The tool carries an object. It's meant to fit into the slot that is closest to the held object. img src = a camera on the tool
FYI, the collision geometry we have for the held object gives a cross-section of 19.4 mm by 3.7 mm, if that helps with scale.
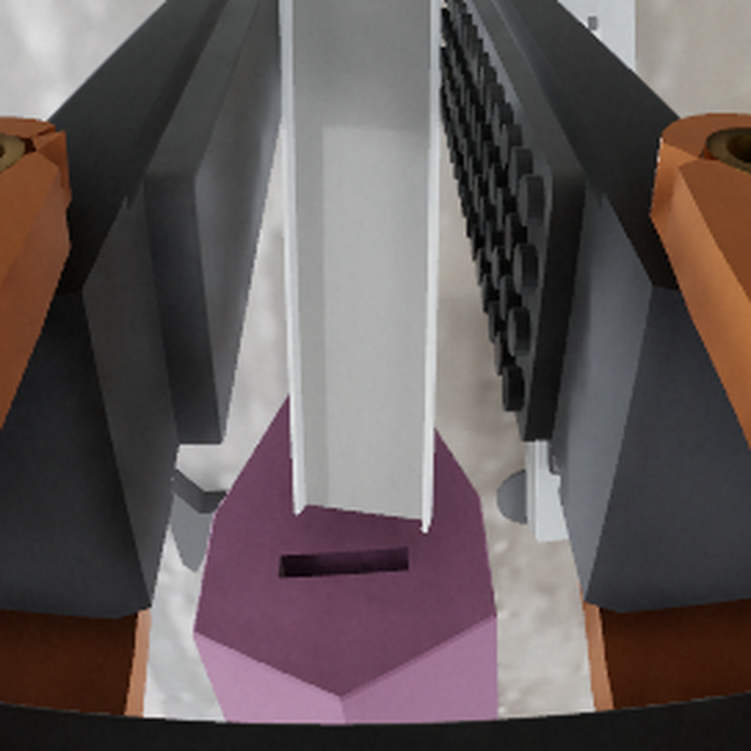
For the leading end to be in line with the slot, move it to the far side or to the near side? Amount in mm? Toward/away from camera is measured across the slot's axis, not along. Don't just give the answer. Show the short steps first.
Leading end at [363, 516], slot at [343, 563]
Gap along the axis ≈ 15.6 mm
Pushed straight in, it lands at [373, 585]
Its miss has a component of 26.7 px to the near side
Scale that way ≈ 4.63 px/mm
Offset = 26.7 / 4.63 = 5.8 mm
=> Far side, 5.8 mm

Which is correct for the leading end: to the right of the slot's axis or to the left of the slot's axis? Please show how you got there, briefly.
Leading end at [363, 516], slot at [343, 563]
Gap along the axis ≈ 15.6 mm
Pushed straight in, it lands at [373, 585]
Its miss has a component of 26.4 px right
Scale that way ≈ 6.37 px/mm
Offset = 26.4 / 6.37 = 4.1 mm
=> Right

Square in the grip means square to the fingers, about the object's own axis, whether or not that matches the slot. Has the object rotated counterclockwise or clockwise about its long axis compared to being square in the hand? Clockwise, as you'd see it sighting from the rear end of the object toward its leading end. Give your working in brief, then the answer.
Across its leading end, its midline runs from [298, 507] to [429, 524]
Square in the fingers, that would run from [295, 516] to [430, 515]
So it's rolled about 15° clockwise
=> Clockwise

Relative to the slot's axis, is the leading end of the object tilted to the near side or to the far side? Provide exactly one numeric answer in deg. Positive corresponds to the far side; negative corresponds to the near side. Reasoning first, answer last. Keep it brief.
If it were straight, the object would be seen about 45° from end-on
It's seen about 56° from end-on
Its rear end leans 56 - 45 = 11° to the far side, so its leading end points to the near side
=> -11

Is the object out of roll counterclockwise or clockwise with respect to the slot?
Clockwise

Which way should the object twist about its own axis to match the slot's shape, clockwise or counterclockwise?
Counterclockwise

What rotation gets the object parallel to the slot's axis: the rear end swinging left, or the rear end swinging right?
Left

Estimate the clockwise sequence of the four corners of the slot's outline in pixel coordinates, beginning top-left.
[280, 555], [407, 547], [408, 570], [277, 578]

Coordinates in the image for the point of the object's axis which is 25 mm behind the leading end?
[361, 360]

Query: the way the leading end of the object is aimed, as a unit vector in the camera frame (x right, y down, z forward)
[0.00, 0.96, 0.26]

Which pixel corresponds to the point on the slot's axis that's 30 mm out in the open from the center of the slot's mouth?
[317, 420]

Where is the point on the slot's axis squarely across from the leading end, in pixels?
[330, 494]

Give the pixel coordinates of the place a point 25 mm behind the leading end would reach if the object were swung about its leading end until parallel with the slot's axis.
[342, 379]
